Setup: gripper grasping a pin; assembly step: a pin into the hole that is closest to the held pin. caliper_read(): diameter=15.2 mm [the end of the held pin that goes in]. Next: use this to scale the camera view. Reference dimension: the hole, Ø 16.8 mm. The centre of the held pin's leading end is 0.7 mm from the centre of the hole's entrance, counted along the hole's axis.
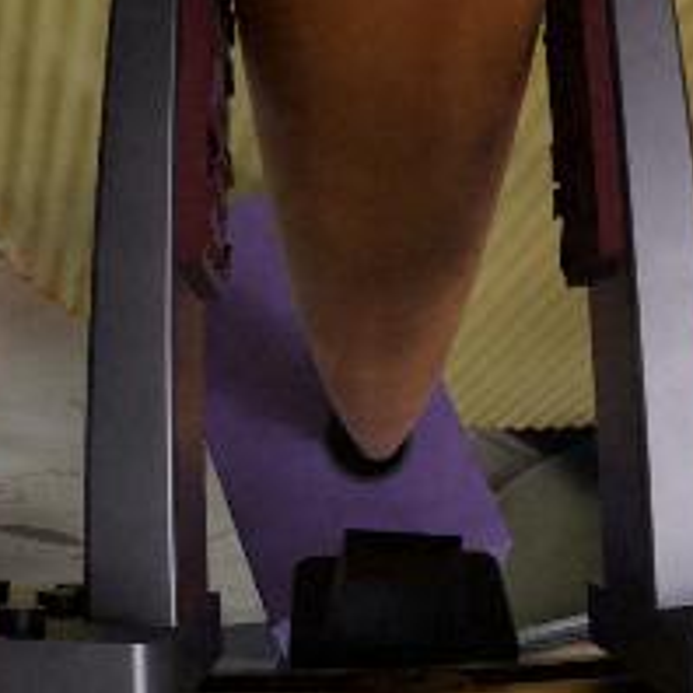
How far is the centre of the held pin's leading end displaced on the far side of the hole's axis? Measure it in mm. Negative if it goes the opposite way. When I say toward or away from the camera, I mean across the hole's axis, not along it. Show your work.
Leading end at x=378, y=443, hole at x=367, y=440
Gap along the axis ≈ 0.7 mm
Pushed straight in, it lands at x=378, y=444
Its miss has a component of 4.1 px closer to the camera
Scale that way ≈ 4.29 px/mm
Offset = 4.1 / 4.29 = 1.0 mm
Final answer: -1.0
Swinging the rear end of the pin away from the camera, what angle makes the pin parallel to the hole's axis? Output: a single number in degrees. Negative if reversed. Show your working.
If it were straight, the pin would be seen about 18° from end-on
It's seen about 14° from end-on
Its rear end leans 18 - 14 = 4° closer to the camera, so its leading end points farther from the camera
Final answer: 4
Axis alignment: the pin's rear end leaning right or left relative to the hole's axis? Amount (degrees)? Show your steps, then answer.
Leading end at x=378, y=443
50 mm back along its center line: x=379, y=376
If it were straight, that would be at x=377, y=356
The difference has a component of 1.7 px right
At about 5.55 px/mm, that's 1.7 / 5.55 = 0.3 mm
Its rear end leans asin(0.3 / 50) = 0° that way
Final answer: 0 degrees
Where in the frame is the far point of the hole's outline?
x=366, y=404
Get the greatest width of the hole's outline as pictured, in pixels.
77 px
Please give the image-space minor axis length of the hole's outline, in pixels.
71 px
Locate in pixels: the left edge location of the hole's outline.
x=328, y=440
